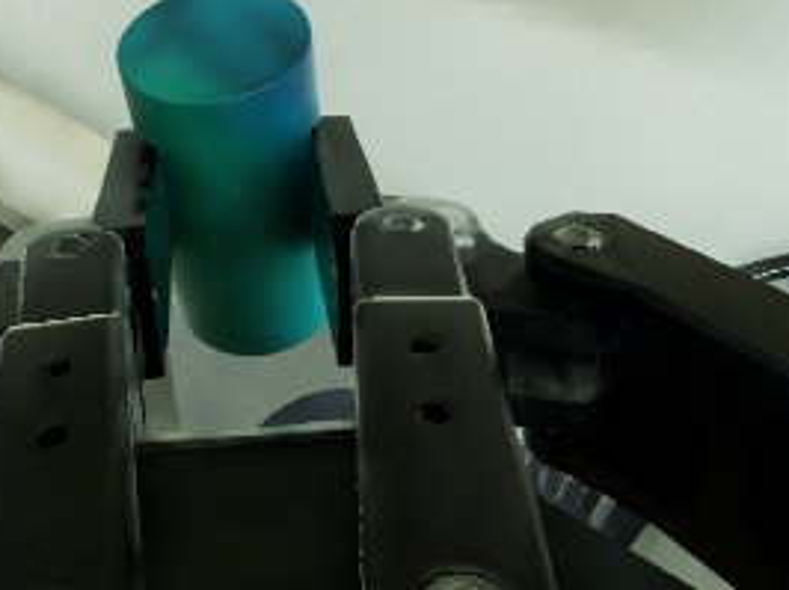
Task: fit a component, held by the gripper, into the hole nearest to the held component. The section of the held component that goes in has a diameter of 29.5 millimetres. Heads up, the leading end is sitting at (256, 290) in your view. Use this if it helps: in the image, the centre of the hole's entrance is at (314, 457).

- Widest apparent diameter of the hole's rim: 184 px
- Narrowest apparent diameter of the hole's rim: 130 px
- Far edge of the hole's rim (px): (287, 403)
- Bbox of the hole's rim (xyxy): [231, 388, 401, 536]
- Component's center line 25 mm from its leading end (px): (239, 196)
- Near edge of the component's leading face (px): (284, 352)
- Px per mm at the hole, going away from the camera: 3.7
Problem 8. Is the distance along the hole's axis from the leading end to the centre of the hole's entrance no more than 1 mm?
No
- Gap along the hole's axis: 36.5 mm
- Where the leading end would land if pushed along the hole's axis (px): (330, 431)
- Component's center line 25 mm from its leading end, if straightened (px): (200, 181)
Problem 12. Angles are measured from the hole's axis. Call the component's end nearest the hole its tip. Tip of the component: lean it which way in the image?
Right
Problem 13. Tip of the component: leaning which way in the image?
Left
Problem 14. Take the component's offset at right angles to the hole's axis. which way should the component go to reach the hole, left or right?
left
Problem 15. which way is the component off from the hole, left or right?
right
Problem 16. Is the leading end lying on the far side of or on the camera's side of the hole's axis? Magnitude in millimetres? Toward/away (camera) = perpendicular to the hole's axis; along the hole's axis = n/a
4.0 mm to the far side
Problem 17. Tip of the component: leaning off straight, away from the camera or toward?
Away
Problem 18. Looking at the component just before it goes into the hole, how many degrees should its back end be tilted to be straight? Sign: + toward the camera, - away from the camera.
-19.6°
